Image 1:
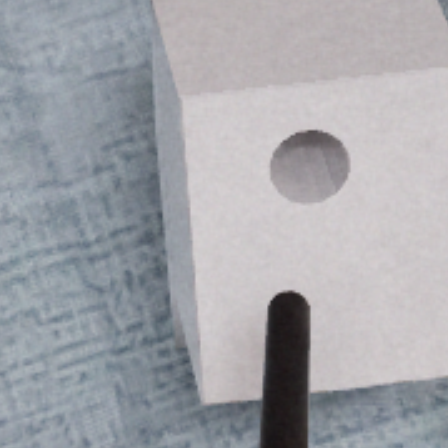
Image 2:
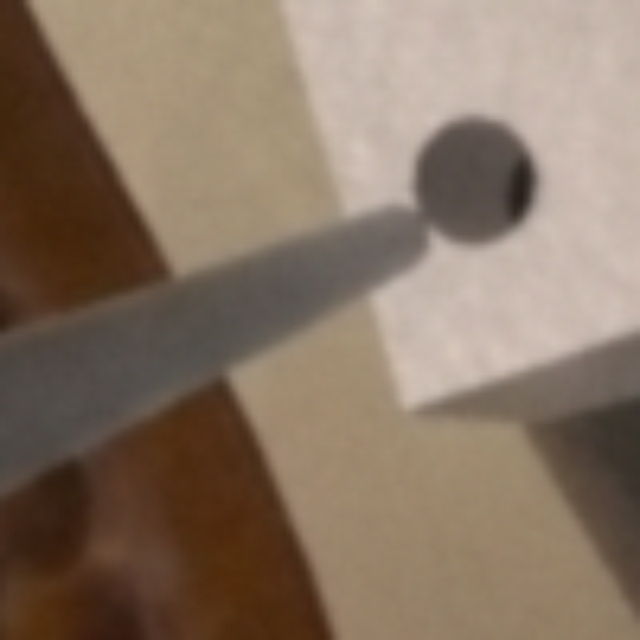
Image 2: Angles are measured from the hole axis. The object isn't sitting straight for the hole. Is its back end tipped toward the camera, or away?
Toward

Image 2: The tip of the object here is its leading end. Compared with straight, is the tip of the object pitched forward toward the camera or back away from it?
The tip is pitched back away from the camera.

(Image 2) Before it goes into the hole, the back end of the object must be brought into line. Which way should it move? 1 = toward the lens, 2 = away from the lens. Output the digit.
2

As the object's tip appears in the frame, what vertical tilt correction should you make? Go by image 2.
Tip tilted down

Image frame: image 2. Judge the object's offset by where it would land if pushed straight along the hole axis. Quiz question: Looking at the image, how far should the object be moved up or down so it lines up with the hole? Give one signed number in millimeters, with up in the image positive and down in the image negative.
+4.6 mm

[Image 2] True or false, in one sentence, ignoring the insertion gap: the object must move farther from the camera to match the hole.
True, it must move farther from the camera.

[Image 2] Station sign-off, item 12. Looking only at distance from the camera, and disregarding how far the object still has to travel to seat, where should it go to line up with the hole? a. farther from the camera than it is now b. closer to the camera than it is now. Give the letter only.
a

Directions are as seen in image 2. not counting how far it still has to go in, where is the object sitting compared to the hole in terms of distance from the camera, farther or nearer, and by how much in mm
nearer, 4.9 mm
